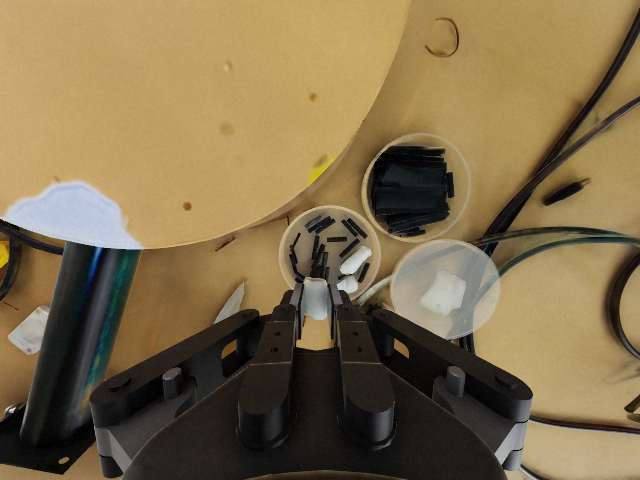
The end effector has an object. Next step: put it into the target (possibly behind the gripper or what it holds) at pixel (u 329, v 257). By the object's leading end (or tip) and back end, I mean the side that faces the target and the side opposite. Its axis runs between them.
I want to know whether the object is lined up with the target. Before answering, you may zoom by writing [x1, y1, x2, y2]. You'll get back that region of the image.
[250, 140, 470, 360]
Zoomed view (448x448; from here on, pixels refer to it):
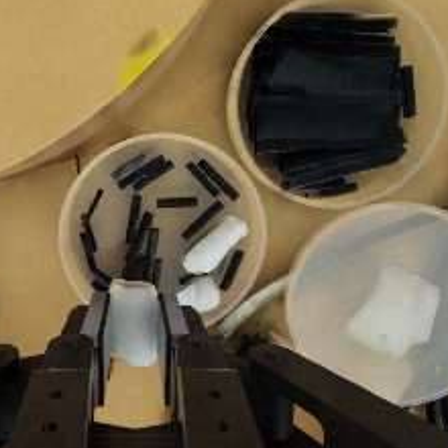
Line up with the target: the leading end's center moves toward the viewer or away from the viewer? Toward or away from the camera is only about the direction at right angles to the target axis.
toward
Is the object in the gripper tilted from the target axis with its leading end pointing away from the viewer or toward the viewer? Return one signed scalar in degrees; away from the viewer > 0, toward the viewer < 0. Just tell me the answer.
0.3
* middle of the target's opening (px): [162, 239]
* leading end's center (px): [133, 318]
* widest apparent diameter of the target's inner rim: 201 px
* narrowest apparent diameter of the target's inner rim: 194 px
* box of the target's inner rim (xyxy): [61, 137, 262, 333]
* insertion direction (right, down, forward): [-0.02, -0.15, 0.99]
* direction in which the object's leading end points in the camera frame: [-0.02, -0.15, 0.99]
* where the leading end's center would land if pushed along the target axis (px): [133, 291]
